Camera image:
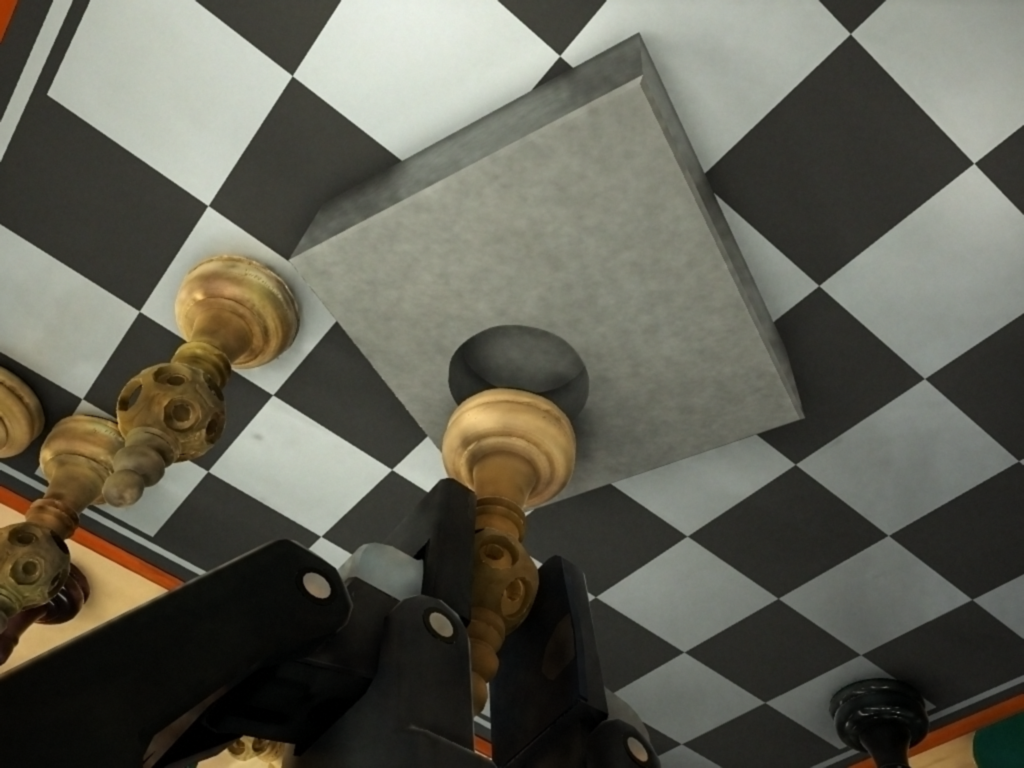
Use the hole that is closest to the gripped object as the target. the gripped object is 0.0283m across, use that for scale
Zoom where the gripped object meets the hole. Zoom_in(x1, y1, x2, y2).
zoom_in(230, 160, 820, 750)
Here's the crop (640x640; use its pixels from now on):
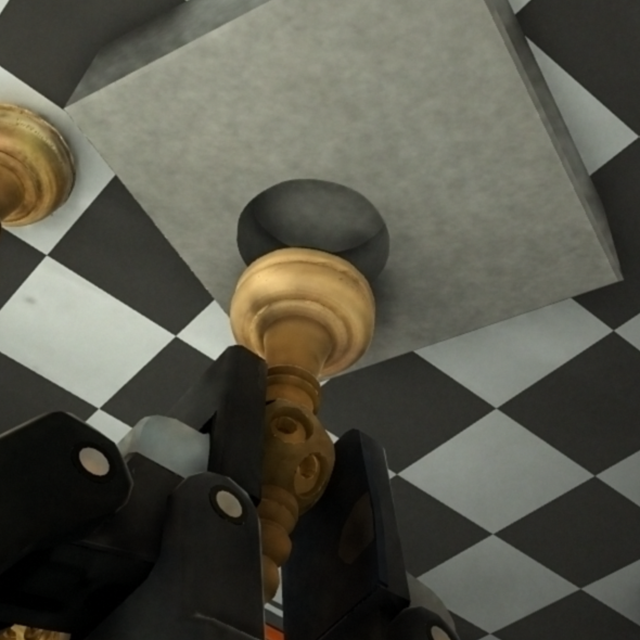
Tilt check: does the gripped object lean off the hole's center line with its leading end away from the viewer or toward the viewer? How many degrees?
away, 1 degree
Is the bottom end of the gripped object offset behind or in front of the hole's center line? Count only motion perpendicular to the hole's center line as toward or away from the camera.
behind
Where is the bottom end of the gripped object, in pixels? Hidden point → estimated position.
[305, 300]
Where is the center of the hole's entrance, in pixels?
[312, 242]
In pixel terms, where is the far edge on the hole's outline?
[304, 300]
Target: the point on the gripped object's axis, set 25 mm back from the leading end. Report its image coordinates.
[291, 389]
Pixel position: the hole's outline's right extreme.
[389, 254]
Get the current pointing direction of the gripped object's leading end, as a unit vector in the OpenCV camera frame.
[0.10, -0.59, 0.80]
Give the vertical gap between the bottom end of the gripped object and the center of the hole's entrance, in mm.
8.1 mm
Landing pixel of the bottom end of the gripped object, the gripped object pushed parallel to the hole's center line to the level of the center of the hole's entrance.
[309, 274]
